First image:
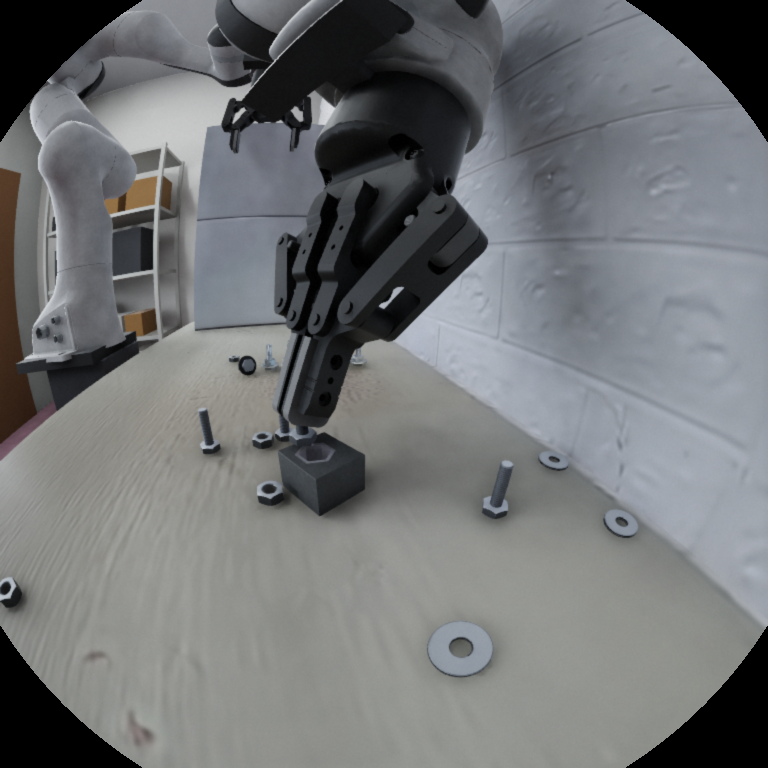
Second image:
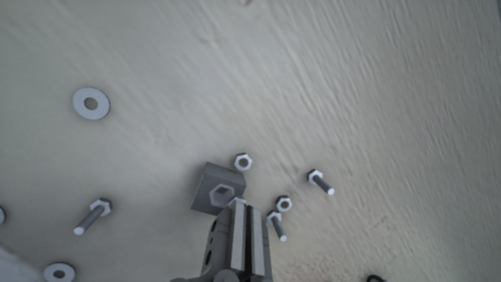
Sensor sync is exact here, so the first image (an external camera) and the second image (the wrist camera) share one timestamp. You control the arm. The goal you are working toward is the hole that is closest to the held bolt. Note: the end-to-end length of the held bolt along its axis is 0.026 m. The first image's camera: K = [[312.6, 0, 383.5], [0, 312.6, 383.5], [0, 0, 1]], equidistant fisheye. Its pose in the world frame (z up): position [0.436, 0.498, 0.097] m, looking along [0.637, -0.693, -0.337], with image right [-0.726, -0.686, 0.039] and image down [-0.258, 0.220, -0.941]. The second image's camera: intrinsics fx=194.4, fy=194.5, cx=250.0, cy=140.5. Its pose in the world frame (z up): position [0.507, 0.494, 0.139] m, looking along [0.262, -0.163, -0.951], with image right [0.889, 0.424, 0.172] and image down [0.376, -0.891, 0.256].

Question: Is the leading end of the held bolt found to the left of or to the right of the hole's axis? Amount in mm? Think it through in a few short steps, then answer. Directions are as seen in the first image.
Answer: Leading end at [303, 440], hole at [315, 452]
Gap along the axis ≈ 1.7 mm
Pushed straight in, it lands at [303, 443]
Its miss has a component of 10.8 px left
Scale that way ≈ 2.12 px/mm
Offset = 10.8 / 2.12 = 5.1 mm
Answer: 5.1 mm left
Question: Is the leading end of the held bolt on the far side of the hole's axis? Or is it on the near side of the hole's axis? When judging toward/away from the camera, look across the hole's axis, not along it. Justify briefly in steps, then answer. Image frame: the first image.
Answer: The first image: leading end at [303, 440], hole at [315, 452]
The second image: leading end at [236, 202], hole at [222, 196]
Let g be the gap along the axis, d the offset away from the first image's camera, and s the offset to the right in the first image
s ≈ -5.1 mm
In the first image it looks 6.2 mm out along the axis: 0.85 g + 0.53 d + 0.01 s = 6.2
In the second image it looks 9.0 mm across the axis (right is positive): 0.52 d - 0.86 s = 9.0
Solving: g = 1.8 mm, d = 8.9 mm
Answer: Far side
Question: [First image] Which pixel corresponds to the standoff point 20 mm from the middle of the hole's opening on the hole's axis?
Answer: [312, 412]
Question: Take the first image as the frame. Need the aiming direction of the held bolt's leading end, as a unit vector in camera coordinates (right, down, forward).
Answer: [-0.02, 0.95, 0.32]
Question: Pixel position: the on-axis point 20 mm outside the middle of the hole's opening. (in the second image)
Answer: [223, 214]
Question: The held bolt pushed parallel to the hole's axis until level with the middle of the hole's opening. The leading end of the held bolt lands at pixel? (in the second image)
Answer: [236, 201]
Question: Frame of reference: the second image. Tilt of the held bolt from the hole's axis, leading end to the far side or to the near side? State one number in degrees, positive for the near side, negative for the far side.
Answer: 1
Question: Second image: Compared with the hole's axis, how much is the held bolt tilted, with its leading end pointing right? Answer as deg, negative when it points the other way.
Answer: -1
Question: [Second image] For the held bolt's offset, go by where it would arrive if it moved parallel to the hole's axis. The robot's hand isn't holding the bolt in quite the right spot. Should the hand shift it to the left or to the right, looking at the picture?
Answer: It should shift it to the left.
